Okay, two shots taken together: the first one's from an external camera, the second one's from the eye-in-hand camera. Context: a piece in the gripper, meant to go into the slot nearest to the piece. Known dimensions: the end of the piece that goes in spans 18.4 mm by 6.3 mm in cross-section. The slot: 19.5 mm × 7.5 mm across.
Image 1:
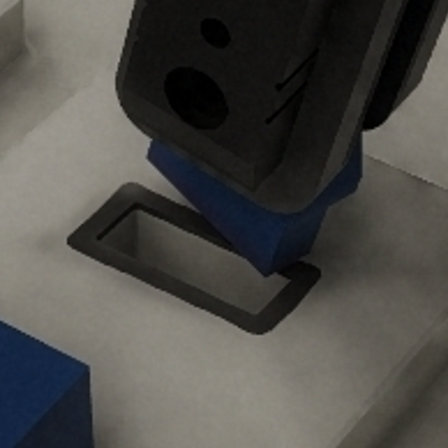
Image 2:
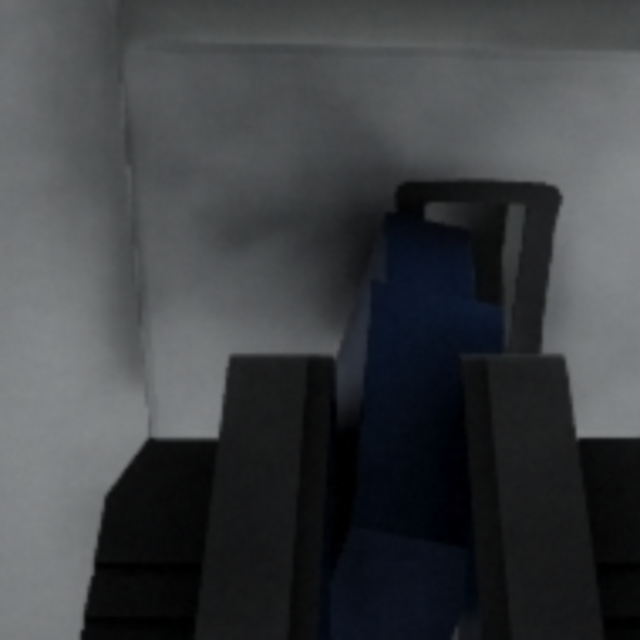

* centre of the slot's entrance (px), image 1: (194, 257)
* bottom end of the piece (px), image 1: (227, 205)
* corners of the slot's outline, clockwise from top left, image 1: (92, 239), (135, 200), (296, 274), (256, 317)
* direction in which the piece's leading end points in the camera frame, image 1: [-0.25, 0.67, 0.70]
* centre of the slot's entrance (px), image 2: (468, 287)
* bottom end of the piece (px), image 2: (394, 317)
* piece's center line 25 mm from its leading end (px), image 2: (398, 573)
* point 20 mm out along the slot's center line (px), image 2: (477, 522)
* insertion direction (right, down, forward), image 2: [-0.01, -0.70, 0.71]
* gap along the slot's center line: 3.0 mm
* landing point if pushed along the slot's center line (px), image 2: (393, 285)
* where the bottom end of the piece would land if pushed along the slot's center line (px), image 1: (225, 227)

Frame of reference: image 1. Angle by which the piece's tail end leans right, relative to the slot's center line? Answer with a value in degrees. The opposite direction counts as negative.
11

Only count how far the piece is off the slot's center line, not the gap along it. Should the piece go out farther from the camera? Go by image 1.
No

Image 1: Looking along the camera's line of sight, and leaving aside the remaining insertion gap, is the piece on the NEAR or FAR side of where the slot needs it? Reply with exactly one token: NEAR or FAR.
FAR

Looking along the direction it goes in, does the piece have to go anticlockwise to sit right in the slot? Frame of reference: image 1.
Yes

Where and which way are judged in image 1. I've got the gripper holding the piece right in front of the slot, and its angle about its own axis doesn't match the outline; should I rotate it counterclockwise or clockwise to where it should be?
Rotate it 13° counterclockwise.

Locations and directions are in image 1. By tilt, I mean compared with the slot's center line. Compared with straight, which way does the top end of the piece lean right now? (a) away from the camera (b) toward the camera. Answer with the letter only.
b

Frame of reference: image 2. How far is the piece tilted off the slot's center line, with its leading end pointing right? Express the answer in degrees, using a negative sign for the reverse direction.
-1
